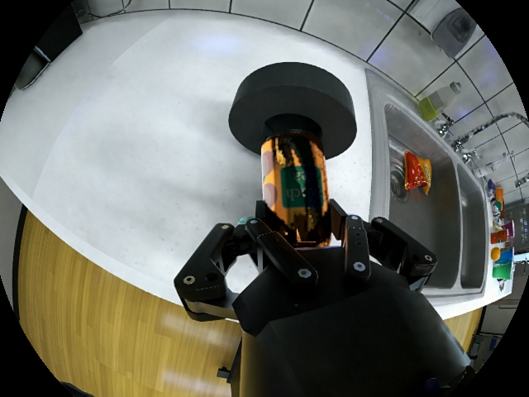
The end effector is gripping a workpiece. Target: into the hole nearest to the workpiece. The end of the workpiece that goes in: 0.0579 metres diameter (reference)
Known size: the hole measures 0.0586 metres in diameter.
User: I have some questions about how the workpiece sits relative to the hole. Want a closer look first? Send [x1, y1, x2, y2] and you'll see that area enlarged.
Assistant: [210, 70, 400, 260]
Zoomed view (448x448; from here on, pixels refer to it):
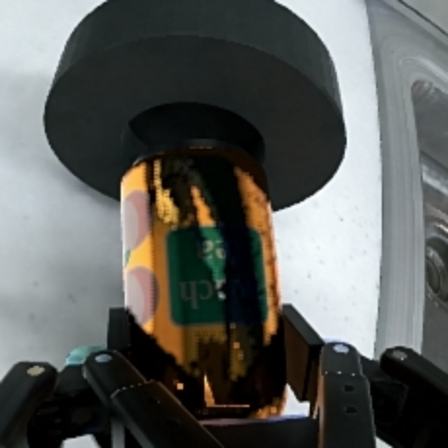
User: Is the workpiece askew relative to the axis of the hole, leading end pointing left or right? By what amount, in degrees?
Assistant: 9° left
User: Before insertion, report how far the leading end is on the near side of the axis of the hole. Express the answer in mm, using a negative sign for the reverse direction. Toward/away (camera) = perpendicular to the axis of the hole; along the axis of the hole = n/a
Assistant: -2.7
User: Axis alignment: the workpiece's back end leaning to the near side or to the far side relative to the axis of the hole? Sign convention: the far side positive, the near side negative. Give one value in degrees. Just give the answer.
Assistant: 8
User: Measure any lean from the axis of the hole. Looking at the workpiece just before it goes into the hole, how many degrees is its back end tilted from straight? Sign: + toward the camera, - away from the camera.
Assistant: -8°
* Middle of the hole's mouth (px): (193, 150)
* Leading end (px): (192, 167)
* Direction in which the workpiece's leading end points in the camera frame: [-0.04, -0.99, 0.16]
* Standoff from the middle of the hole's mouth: 6.4 mm
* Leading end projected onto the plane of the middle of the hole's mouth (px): (193, 154)
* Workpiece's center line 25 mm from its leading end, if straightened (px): (187, 222)
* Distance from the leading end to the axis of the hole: 2.7 mm
